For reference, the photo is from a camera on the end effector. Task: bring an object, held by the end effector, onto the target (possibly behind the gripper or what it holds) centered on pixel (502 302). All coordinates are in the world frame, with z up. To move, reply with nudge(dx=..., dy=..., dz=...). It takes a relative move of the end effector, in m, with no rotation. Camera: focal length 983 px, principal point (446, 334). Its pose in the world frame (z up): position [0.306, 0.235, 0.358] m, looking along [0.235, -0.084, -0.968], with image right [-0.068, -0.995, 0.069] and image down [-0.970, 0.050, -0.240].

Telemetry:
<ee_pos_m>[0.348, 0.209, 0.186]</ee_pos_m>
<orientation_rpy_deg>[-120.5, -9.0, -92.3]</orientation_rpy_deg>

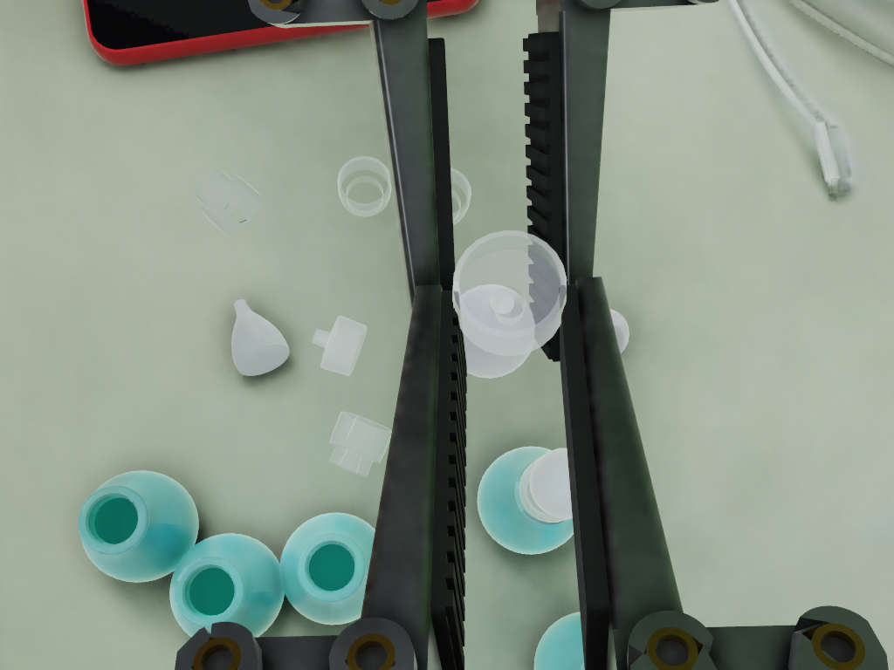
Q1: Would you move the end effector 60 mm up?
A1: nudge(dx=0.000, dy=0.000, dz=0.060)
